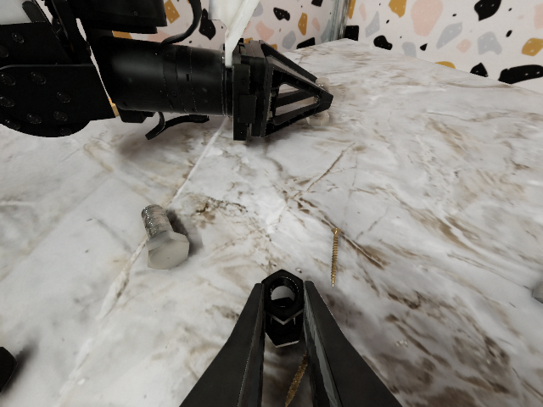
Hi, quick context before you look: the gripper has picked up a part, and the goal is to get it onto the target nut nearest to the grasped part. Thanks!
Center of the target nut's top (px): (282, 319)
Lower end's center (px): (282, 298)
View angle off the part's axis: 12 degrees
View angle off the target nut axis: 9 degrees
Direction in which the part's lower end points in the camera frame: [0.05, 0.61, 0.79]
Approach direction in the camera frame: [0.04, 0.63, 0.77]
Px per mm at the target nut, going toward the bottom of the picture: 2.2
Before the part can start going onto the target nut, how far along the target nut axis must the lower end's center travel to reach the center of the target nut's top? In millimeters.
Unclear from nearly end-on: probably 0 to 9 mm. A look from the side would settle it.
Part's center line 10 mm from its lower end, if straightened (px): (282, 293)
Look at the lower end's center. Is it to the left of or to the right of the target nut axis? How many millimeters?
Right, 0.3 mm
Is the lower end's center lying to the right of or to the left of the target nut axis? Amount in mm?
Right, 0.3 mm
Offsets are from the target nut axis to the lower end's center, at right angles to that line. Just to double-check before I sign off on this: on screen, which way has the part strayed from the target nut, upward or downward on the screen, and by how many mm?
Upward, 8.8 mm
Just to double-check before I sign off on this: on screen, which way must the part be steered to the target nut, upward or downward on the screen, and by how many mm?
Downward, 8.8 mm
